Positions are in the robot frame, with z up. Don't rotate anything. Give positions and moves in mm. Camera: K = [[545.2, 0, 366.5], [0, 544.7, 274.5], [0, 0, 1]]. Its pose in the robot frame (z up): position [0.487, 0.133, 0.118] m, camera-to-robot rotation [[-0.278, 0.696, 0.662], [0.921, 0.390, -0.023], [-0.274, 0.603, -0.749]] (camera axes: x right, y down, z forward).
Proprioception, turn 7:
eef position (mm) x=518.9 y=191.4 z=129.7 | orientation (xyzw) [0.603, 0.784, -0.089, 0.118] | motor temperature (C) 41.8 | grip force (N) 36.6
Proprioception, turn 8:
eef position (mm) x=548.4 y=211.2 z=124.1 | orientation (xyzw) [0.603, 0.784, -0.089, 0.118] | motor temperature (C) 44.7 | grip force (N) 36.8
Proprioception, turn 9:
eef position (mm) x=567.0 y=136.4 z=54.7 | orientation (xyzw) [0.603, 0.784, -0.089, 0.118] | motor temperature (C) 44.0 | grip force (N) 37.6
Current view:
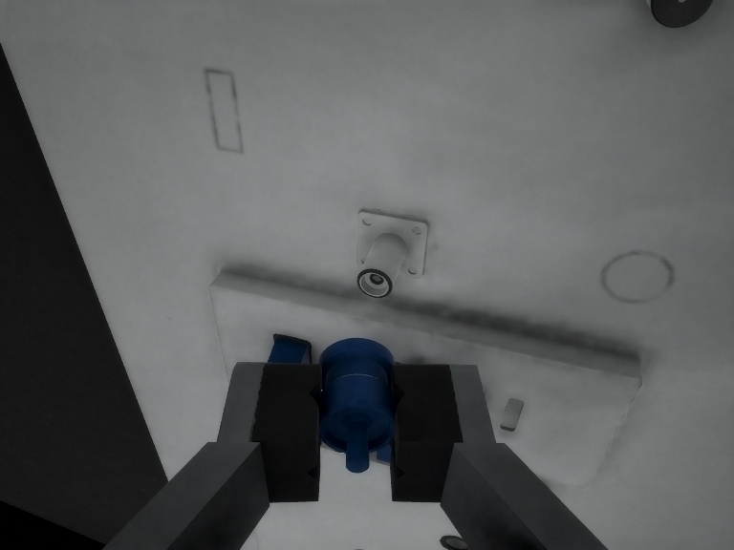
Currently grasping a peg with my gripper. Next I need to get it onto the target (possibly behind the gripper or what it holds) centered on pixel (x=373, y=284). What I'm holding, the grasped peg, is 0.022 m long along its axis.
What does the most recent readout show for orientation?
[0.603, 0.784, -0.089, 0.118]

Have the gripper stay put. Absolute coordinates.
x=567.0 y=136.4 z=54.7

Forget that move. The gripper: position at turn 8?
x=548.4 y=211.2 z=124.1

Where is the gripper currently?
x=567.0 y=136.4 z=54.7

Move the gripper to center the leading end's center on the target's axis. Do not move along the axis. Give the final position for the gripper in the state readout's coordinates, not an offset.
x=570.3 y=133.4 z=54.7
